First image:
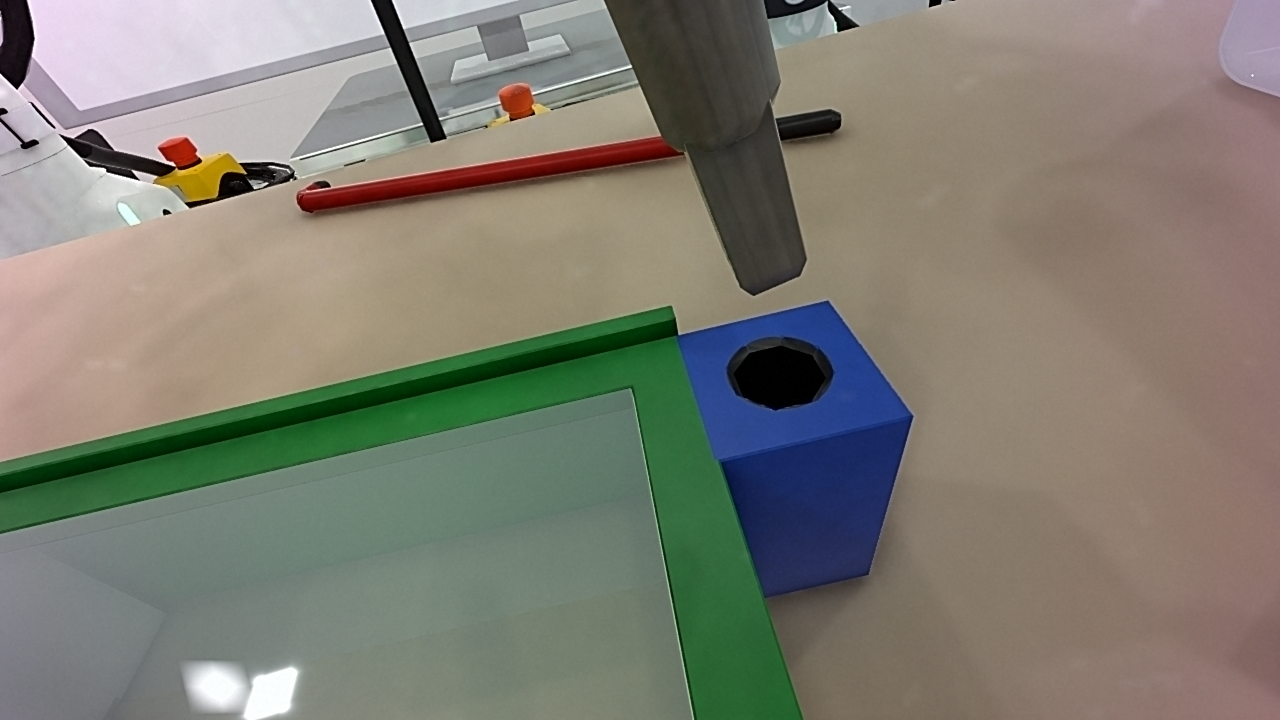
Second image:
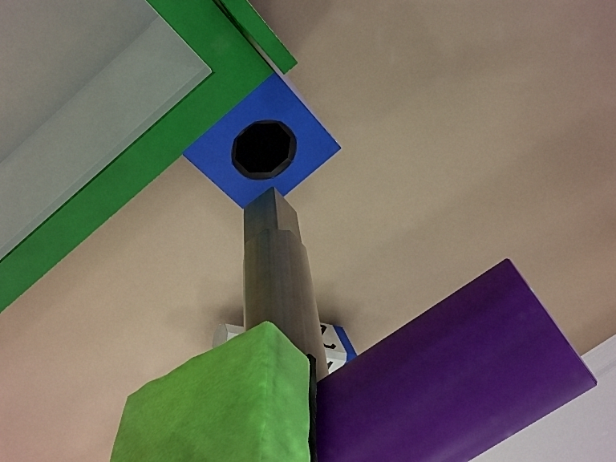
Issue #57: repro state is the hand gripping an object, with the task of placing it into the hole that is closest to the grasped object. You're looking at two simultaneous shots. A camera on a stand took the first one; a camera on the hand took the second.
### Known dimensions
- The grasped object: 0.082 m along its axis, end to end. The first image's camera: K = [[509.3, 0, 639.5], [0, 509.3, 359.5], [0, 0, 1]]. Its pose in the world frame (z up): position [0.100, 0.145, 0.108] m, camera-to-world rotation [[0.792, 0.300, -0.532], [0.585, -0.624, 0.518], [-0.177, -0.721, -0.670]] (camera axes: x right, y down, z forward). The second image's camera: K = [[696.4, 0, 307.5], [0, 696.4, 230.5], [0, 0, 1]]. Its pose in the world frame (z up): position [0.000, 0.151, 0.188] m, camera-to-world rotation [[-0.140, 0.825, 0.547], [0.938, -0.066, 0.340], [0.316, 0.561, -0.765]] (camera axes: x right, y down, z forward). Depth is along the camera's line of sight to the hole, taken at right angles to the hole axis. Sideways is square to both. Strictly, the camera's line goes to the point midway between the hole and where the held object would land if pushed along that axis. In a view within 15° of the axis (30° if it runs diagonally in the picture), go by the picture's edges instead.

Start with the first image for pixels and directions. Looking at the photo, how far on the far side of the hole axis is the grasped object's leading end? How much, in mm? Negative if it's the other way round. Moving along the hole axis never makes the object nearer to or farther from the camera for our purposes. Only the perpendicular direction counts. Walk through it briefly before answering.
The first image: leading end at [768, 271], hole at [778, 370]
The second image: leading end at [269, 204], hole at [264, 150]
Let g be the gap along the axis, d the offset away from the first image's camera, and s the offset to the right in the first image
s ≈ -1.3 mm
In the first image it looks 11.9 mm out along the axis: 0.71 g + 0.71 d + 0.01 s = 11.9
In the second image it looks -4.6 mm across the axis (right is positive): 0.99 d - 0.11 s = -4.6
Solving: g = 21.6 mm, d = -4.8 mm
Answer: -4.8
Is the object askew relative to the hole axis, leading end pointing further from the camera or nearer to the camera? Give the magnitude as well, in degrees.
Further, 10°
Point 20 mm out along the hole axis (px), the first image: [779, 261]
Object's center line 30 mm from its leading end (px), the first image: [683, 8]
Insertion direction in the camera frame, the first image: [0.18, 0.72, 0.67]
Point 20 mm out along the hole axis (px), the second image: [289, 195]
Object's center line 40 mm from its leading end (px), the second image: [279, 312]
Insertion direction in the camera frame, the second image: [-0.32, -0.56, 0.77]
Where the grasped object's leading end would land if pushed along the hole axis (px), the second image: [243, 154]
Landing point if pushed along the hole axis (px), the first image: [769, 392]
